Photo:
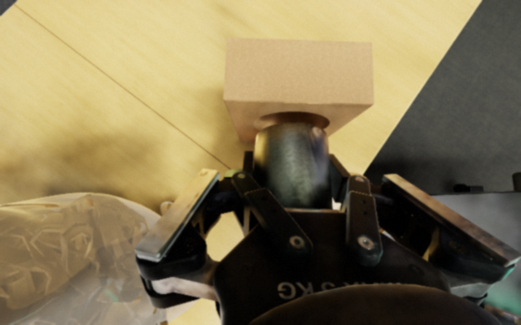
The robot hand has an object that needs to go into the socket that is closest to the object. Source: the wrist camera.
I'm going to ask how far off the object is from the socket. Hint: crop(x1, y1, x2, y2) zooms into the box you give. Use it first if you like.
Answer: crop(180, 80, 350, 250)
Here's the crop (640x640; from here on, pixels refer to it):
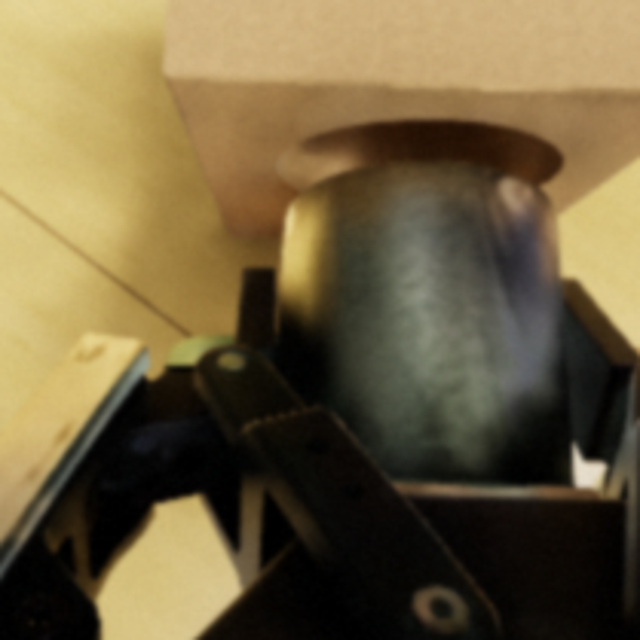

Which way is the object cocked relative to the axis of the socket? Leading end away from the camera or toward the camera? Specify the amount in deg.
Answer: 7 degrees away

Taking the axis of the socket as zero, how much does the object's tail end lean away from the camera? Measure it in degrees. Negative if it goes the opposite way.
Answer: -7

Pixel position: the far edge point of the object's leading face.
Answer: (417, 253)

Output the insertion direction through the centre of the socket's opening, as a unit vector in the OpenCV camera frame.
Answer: [0.03, -0.99, 0.12]

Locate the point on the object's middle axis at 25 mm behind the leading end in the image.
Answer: (417, 325)

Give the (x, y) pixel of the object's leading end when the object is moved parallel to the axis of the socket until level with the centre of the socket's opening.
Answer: (418, 176)

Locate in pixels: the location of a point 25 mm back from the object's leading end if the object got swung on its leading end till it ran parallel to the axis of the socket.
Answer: (416, 327)

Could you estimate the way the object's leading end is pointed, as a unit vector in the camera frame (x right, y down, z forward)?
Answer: [0.05, -0.97, 0.24]

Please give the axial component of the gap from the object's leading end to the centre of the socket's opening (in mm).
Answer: 8.1
